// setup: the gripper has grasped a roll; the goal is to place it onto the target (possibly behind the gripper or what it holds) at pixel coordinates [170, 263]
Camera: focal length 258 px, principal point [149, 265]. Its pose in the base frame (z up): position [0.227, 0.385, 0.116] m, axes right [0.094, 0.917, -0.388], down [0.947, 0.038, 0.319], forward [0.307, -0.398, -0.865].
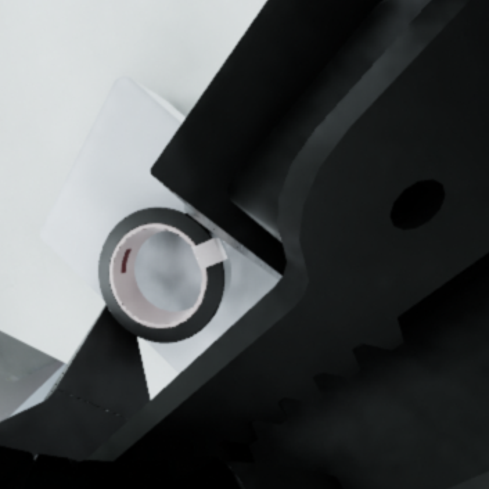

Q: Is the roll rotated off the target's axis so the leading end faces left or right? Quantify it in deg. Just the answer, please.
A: right, 2 degrees
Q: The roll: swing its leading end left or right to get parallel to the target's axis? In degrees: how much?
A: left, 2 degrees
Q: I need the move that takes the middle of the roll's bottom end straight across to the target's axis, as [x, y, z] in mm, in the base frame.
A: [1.3, -5.0, 0.0]
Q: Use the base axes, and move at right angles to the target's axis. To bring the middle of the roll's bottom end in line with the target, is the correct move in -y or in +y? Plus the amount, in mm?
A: -y, 5.0 mm
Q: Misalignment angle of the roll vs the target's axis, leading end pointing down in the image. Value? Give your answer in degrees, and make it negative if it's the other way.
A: 13
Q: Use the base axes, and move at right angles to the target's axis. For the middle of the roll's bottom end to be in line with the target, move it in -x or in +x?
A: +x
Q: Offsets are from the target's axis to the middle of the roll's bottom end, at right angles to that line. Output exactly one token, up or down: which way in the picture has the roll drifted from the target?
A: up
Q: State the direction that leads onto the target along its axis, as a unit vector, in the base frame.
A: [0.00, 0.00, -1.00]
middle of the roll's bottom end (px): [171, 271]
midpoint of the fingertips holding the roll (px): [152, 265]
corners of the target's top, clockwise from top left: [117, 71], [386, 308], [210, 406], [36, 235]
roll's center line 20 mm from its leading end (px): [153, 276]
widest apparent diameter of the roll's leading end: 117 px
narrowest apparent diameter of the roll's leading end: 109 px
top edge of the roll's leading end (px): [177, 212]
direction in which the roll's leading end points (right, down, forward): [0.41, -0.09, 0.91]
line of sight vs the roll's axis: 21 degrees
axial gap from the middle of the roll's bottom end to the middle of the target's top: 14.4 mm
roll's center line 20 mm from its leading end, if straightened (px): [155, 288]
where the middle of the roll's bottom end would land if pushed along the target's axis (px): [179, 261]
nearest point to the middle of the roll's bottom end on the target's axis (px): [161, 273]
